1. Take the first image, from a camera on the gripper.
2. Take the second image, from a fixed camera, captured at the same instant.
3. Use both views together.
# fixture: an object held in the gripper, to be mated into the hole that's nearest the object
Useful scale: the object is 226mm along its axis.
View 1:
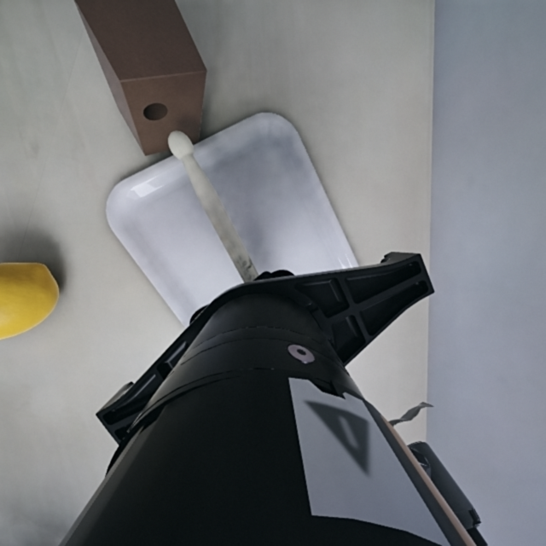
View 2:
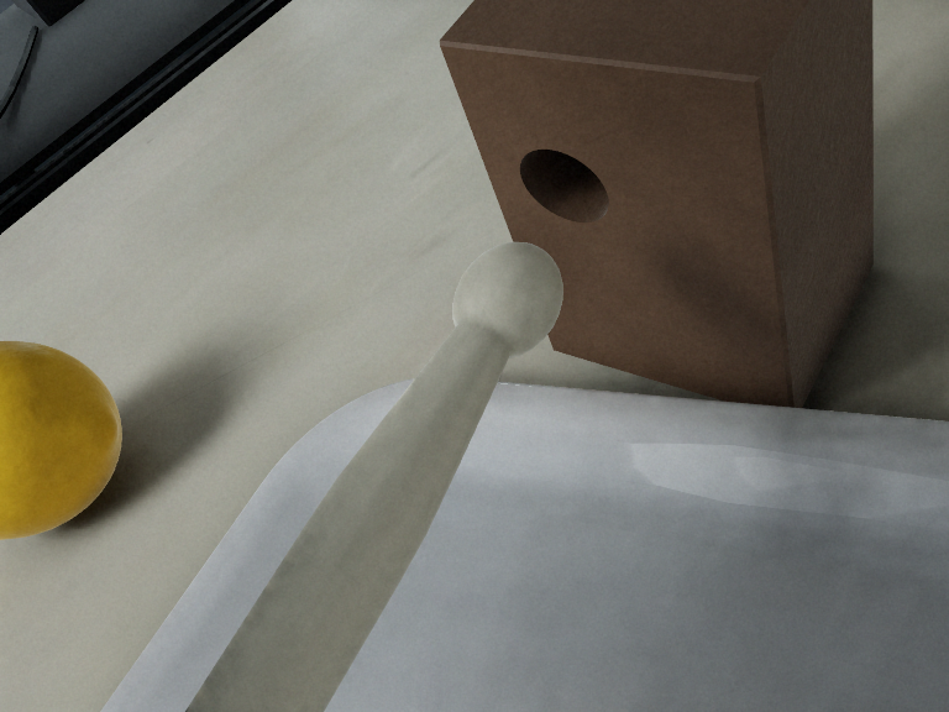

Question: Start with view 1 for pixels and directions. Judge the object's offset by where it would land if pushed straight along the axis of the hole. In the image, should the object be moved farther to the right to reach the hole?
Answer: No

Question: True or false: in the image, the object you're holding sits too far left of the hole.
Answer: False

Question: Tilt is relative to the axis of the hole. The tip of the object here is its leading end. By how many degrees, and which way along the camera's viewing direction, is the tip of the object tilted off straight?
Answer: 4° toward the camera

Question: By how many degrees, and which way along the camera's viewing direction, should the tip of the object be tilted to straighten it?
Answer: 4° away from the camera

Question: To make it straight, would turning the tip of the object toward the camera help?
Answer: No
